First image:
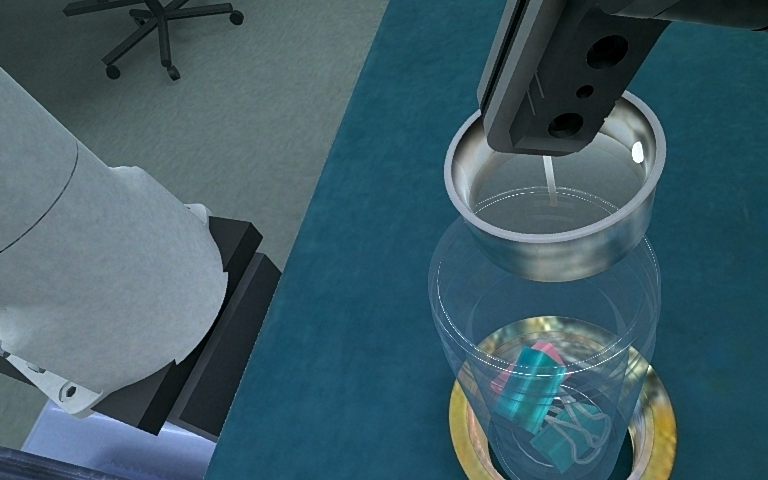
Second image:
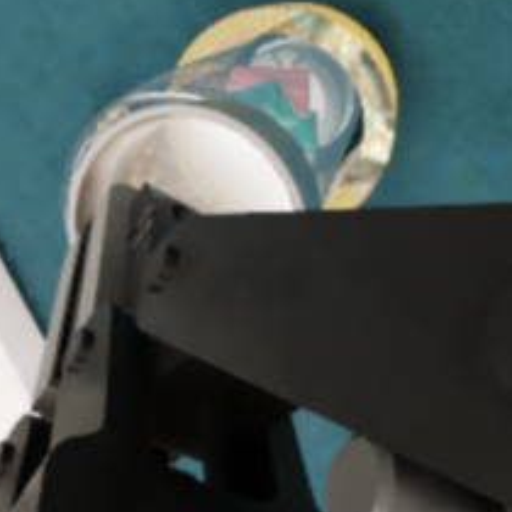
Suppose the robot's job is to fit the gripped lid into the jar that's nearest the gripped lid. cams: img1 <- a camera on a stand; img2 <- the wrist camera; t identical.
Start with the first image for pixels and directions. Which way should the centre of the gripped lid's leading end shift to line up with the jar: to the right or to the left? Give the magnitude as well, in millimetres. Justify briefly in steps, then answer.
Leading end at [554, 205], jar at [536, 270]
Gap along the axis ≈ 10.0 mm
Pushed straight in, it lands at [555, 226]
Its miss has a component of 22.0 px to the right
Scale that way ≈ 3.71 px/mm
Offset = 22.0 / 3.71 = 5.9 mm
So: Left, 5.9 mm

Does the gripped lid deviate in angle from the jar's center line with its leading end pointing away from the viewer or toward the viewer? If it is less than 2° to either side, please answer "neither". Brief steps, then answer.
If it were straight, the gripped lid would be seen about 37° from end-on
It's seen about 36° from end-on
Its rear end leans 37 - 36 = 1° toward the viewer, so its leading end points away from the viewer
So: neither

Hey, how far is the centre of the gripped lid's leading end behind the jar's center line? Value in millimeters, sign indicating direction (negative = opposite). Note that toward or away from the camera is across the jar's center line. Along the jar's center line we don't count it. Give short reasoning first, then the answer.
The first image: leading end at [554, 205], jar at [536, 270]
The second image: leading end at [217, 203], jar at [173, 210]
Let g be the gap along the axis, d the offset away from the first image's camera, and s the offset to the right in the first image
s ≈ 5.9 mm
In the first image it looks 17.3 mm out along the axis: 0.5 g + 0.86 d - 0.03 s = 17.3
In the second image it looks -8.4 mm out along the axis: 0.46 g - 0.89 d - 0.02 s = -8.4
Solving: g = 10.0 mm, d = 14.5 mm
So: 14.5

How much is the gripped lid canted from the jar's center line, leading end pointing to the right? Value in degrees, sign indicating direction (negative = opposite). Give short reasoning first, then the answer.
Leading end at [554, 205]
10 mm back along its center line: [550, 182]
If it were straight, that would be at [553, 181]
The difference has a component of 2.7 px to the left
At about 4.1 px/mm, that's 2.7 / 4.1 = 0.7 mm
Its rear end leans asin(0.7 / 10) = 4° that way, so its leading end points to the right
So: 4
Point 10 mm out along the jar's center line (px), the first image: [534, 251]
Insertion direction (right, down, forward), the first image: [0.28, 0.55, 0.79]
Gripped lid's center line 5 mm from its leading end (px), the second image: [210, 209]
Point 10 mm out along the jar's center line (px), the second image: [158, 224]
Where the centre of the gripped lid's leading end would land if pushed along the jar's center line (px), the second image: [229, 190]
